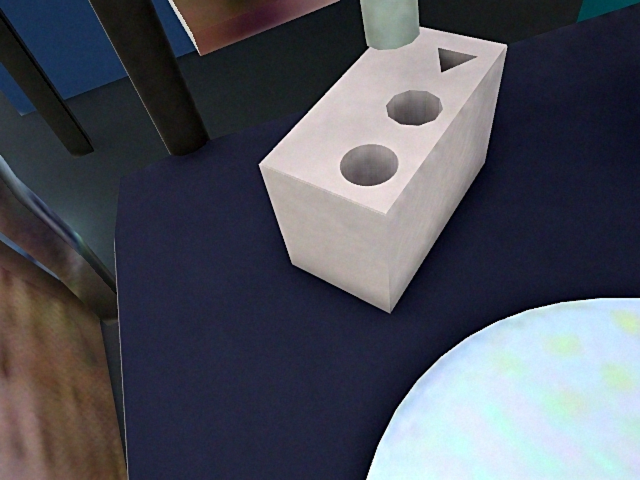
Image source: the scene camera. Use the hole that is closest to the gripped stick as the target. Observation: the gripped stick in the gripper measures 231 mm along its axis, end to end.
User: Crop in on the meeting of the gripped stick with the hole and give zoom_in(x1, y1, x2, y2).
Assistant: zoom_in(280, 0, 480, 200)
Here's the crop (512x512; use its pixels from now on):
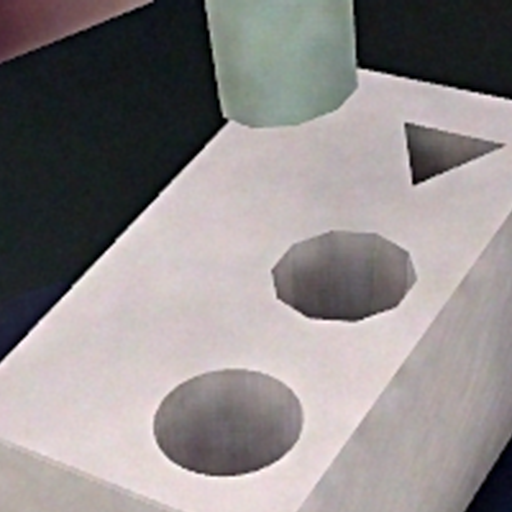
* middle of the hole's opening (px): (343, 274)
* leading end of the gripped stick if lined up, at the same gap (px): (348, 85)
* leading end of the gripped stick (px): (287, 92)

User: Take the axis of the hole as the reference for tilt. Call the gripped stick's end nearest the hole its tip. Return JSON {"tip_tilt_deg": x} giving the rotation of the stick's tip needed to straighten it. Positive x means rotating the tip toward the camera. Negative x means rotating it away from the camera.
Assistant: {"tip_tilt_deg": -5}

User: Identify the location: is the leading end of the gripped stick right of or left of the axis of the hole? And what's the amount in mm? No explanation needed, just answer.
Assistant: left, 5.5 mm

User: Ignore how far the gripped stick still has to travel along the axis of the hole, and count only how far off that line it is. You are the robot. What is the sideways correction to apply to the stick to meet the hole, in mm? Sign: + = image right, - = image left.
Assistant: +5.5 mm
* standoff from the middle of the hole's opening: 21.4 mm
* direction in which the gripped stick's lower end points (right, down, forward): [0.21, 0.65, 0.73]
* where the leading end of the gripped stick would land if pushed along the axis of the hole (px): (290, 279)

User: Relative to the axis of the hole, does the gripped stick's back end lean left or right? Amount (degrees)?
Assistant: left, 5 degrees

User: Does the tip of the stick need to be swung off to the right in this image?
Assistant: No.
